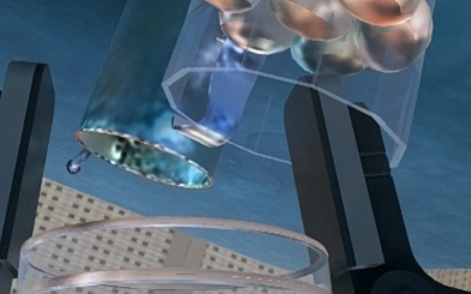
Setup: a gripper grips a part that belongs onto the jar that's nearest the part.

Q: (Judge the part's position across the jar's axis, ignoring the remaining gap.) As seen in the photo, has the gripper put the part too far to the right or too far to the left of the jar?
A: It has put it too far to the left.

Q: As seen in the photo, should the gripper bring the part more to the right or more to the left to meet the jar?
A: It should bring it more to the right.

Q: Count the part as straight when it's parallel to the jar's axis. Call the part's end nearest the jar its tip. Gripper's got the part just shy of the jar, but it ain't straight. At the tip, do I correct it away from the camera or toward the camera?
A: Toward

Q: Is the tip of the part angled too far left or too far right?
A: Too far left

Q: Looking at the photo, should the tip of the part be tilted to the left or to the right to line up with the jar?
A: To the right.
